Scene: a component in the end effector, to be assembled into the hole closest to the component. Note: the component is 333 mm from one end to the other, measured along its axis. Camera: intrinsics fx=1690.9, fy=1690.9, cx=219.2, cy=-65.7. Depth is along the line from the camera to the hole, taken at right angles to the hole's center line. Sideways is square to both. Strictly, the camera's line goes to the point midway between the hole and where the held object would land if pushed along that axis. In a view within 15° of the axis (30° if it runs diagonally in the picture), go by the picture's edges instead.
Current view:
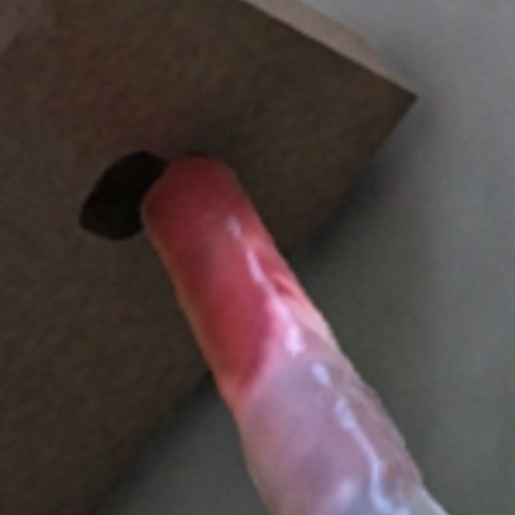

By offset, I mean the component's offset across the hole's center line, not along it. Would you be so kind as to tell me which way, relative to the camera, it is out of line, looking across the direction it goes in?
Away from the camera

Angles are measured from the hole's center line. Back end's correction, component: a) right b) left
a

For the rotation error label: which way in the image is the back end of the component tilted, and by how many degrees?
Left, 4°

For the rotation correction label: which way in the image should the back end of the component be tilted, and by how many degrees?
Right, 4°

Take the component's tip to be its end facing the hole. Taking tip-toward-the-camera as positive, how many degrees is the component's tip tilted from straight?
-12 degrees

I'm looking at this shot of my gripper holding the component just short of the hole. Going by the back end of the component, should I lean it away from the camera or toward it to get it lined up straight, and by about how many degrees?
Away from the camera, 12°

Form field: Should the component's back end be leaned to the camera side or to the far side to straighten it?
The back end should be leaned 12° to the far side.

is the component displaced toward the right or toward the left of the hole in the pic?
toward the right
